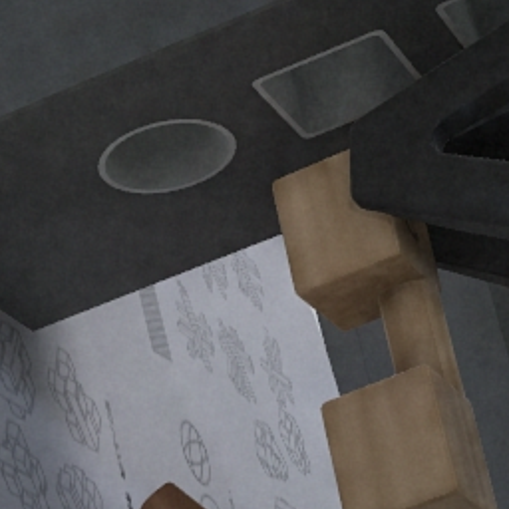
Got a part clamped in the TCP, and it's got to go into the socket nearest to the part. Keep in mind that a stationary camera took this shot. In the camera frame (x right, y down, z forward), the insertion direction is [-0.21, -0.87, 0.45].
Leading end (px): (343, 181)
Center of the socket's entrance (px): (342, 86)
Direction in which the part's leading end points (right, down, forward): [-0.19, -0.86, 0.47]
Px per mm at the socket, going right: 6.1
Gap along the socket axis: 14.7 mm
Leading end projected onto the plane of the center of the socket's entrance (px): (324, 105)
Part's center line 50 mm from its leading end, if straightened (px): (412, 458)
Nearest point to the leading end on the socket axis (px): (361, 162)
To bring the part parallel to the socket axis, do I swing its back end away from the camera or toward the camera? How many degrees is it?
Away, 1 deg
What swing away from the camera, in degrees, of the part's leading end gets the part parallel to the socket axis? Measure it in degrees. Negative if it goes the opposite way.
-1
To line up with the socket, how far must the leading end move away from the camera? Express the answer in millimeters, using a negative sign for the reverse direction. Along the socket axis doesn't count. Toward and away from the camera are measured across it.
-4.8
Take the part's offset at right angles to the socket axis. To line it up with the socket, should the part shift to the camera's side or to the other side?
the camera's side
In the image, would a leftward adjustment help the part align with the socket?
No
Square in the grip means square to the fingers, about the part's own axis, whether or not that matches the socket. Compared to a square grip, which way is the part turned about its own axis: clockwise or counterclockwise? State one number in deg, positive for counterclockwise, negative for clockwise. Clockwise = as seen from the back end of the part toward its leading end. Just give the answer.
6
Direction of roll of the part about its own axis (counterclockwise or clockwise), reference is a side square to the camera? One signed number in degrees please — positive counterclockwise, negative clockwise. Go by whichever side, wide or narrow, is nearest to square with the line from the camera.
18
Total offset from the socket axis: 6.0 mm
